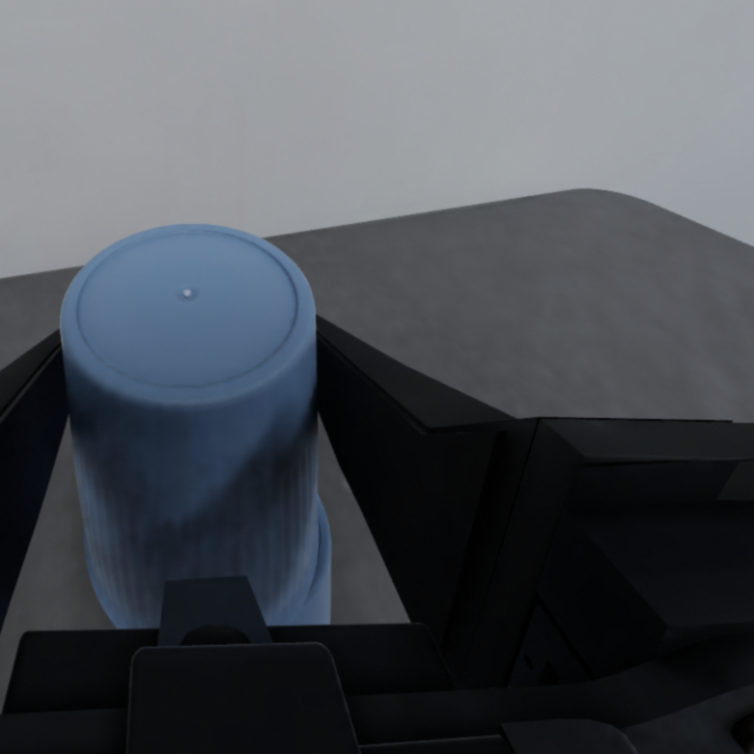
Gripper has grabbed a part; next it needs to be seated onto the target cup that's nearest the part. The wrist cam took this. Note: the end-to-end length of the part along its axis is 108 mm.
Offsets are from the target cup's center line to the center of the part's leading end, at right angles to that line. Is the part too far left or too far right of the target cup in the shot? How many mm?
Left, 20.2 mm
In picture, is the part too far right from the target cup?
No
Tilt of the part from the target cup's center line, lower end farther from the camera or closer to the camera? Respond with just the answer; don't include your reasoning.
Farther
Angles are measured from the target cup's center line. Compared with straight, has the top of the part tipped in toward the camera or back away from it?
It has tipped 2 degrees in toward the camera.
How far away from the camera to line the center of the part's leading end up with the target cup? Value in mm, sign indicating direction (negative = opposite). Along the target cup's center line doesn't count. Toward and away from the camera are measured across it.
+2.6
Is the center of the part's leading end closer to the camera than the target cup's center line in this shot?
Yes
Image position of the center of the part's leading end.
[199, 506]
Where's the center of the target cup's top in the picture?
[253, 519]
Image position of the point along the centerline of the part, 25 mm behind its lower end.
[197, 472]
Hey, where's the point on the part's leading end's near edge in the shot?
[189, 670]
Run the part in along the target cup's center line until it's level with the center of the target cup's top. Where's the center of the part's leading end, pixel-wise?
[200, 522]
